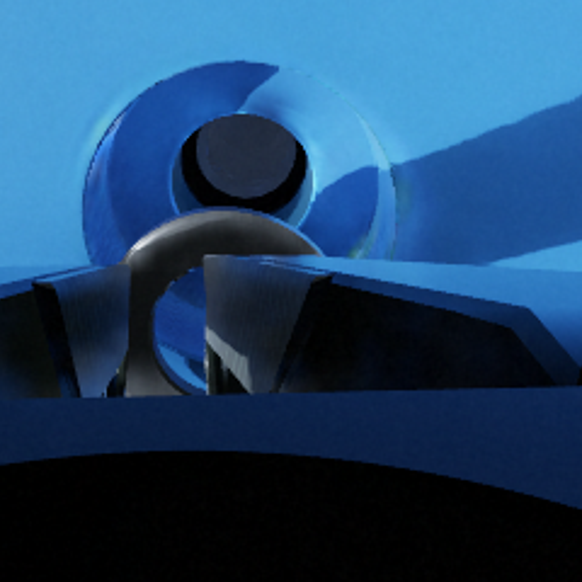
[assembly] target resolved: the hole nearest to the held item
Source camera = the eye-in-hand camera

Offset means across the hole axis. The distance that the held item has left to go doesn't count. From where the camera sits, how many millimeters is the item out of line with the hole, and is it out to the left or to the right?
0.7 mm, to the left
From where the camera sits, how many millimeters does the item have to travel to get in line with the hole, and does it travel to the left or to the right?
0.7 mm, to the right
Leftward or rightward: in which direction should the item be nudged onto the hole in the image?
Rightward
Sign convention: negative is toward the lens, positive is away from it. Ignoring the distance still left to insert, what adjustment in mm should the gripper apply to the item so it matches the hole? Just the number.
-11.5
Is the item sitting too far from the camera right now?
Yes
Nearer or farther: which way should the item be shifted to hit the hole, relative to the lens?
Nearer
